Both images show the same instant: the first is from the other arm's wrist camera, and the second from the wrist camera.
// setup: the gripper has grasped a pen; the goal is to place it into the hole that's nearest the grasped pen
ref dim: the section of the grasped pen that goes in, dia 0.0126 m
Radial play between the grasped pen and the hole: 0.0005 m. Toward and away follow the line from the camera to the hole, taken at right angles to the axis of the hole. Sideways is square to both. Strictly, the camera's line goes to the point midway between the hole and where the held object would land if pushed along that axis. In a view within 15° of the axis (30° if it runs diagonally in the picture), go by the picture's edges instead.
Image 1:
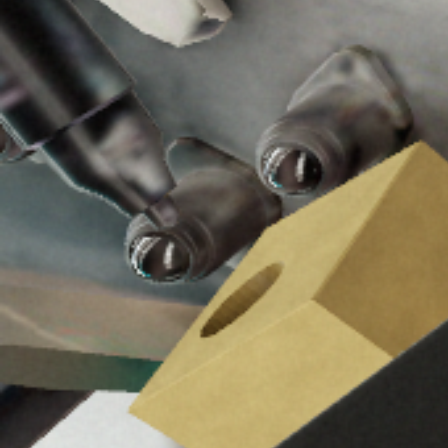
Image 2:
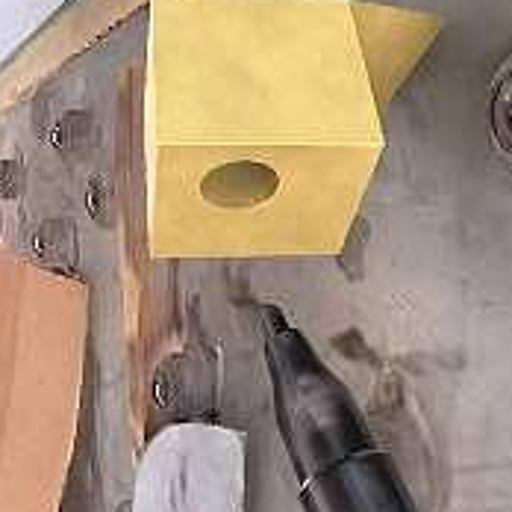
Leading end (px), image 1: (173, 226)
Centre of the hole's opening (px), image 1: (243, 298)
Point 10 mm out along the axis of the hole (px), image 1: (207, 273)
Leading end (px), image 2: (266, 305)
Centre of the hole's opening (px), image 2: (239, 185)
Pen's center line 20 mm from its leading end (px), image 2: (316, 414)
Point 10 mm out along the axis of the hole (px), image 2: (245, 234)
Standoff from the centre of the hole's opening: 0.023 m
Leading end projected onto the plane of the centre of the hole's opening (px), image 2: (251, 189)
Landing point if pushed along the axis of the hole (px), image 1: (256, 284)
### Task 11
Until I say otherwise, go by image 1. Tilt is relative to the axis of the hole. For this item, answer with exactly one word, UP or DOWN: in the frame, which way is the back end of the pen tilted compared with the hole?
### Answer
UP
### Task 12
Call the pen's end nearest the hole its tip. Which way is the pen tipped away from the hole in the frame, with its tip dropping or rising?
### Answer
dropping
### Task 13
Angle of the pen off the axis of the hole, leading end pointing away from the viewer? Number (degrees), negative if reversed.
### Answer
-13
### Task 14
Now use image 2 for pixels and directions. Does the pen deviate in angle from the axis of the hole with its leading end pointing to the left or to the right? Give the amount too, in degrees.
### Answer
Left, 15°
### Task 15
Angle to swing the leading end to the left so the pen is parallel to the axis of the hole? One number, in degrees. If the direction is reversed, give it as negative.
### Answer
-15
